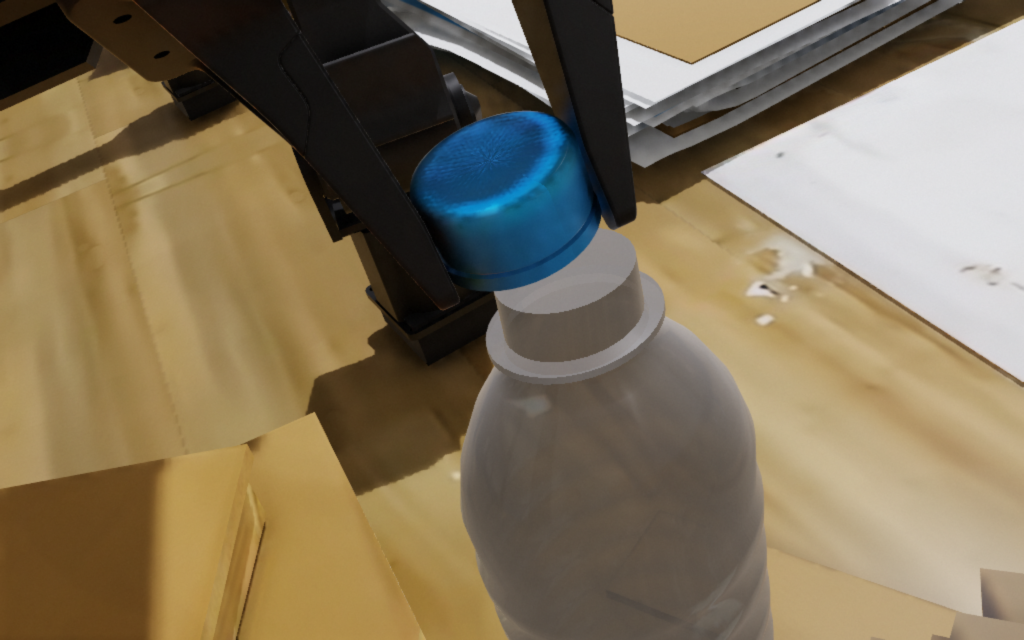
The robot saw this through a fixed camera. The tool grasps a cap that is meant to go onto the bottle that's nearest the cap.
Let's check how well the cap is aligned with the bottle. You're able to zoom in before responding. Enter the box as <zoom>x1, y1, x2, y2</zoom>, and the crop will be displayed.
<zoom>340, 60, 680, 400</zoom>
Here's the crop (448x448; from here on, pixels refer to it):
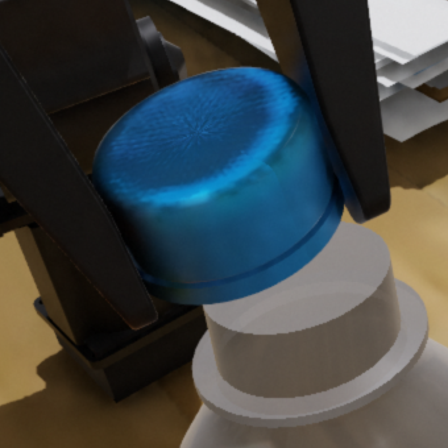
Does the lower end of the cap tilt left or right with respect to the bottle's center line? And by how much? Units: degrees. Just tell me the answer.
4.4 degrees right
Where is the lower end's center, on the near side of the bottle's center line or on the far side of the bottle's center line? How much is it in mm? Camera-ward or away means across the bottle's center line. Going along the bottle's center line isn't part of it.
10.3 mm to the far side
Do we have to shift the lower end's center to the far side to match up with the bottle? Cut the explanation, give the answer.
no
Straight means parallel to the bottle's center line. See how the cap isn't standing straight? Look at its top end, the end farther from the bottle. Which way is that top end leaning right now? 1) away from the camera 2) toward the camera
2
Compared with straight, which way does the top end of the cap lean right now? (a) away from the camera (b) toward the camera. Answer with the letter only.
b
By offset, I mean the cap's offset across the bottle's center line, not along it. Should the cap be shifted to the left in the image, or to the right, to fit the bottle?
It should be shifted to the right.
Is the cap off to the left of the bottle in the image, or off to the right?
It's off to the left.
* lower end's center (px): (233, 224)
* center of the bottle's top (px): (294, 274)
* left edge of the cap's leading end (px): (126, 264)
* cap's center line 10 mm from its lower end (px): (210, 169)
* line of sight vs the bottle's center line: 57.3 degrees
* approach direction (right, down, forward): [0.26, 0.78, 0.57]
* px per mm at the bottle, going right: 7.4
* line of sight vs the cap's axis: 53.9 degrees
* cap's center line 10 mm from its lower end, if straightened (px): (214, 163)
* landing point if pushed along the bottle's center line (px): (240, 249)
